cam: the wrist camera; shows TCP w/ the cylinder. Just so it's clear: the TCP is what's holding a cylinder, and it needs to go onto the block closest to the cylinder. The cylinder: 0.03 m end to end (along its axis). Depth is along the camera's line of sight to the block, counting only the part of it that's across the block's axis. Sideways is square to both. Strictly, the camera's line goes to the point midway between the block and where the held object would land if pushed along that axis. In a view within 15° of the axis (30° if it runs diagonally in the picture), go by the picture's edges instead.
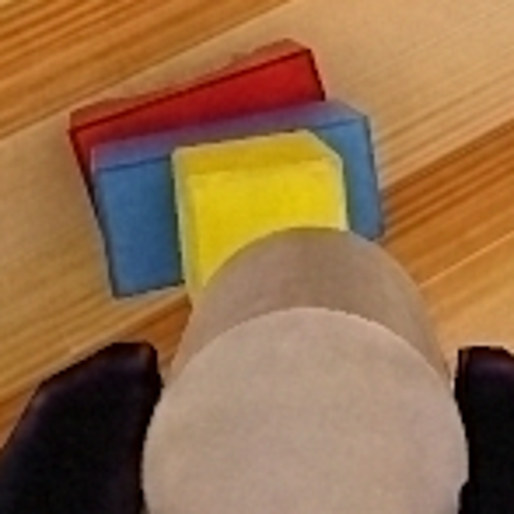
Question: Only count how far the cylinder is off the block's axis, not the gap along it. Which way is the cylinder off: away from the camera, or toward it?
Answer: toward

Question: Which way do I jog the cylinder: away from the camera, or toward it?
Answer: away

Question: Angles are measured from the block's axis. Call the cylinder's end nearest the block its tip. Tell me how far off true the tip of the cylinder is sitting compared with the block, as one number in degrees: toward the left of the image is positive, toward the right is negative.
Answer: -10°

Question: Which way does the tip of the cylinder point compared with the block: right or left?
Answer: Right

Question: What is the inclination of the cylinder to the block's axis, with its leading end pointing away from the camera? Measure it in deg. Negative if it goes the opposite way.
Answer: 8

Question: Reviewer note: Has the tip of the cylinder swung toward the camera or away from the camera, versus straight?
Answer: The tip has swung 8° away from the camera.

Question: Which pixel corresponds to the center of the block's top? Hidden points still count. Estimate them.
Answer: (272, 243)

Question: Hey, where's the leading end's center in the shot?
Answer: (309, 347)

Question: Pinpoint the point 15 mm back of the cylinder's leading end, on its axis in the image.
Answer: (308, 401)

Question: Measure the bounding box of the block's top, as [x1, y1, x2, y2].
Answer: [183, 155, 356, 333]

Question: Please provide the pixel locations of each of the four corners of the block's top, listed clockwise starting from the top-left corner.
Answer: (183, 180), (343, 155), (356, 303), (198, 333)

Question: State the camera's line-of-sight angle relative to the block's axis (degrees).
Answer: 19

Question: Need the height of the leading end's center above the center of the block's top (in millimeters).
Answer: 74.7

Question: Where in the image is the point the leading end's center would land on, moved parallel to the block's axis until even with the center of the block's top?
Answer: (225, 195)
